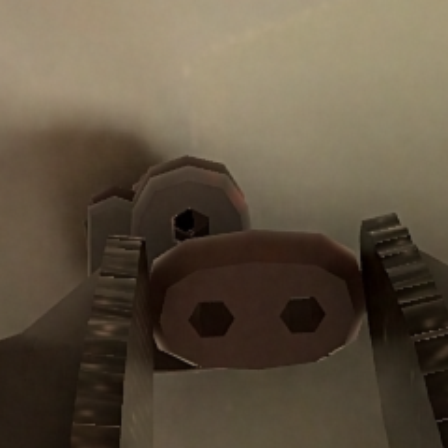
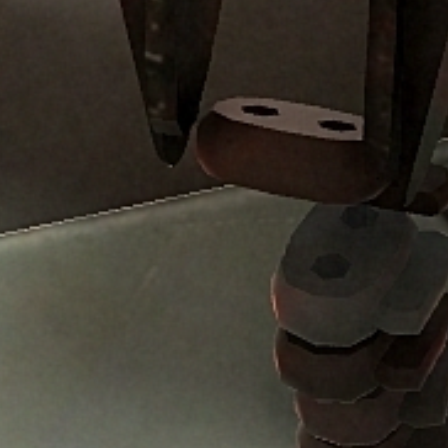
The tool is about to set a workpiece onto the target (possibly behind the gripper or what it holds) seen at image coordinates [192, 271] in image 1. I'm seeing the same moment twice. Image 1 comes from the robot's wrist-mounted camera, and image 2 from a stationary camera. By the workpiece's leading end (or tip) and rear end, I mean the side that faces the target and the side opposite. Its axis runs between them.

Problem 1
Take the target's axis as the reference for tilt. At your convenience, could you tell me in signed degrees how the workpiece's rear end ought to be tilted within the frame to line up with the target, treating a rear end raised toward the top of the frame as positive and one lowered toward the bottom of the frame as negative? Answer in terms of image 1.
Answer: +23°
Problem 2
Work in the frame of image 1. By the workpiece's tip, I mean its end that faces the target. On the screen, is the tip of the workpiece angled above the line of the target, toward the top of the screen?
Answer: Yes
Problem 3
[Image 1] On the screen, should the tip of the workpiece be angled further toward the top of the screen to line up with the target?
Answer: No
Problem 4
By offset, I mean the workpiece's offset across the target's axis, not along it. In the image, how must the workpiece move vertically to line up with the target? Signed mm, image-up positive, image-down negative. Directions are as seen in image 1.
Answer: +0.9 mm
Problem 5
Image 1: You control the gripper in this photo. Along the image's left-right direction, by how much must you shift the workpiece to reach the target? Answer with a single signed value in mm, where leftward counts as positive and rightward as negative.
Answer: +6.5 mm
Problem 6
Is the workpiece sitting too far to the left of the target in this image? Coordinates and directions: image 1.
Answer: No
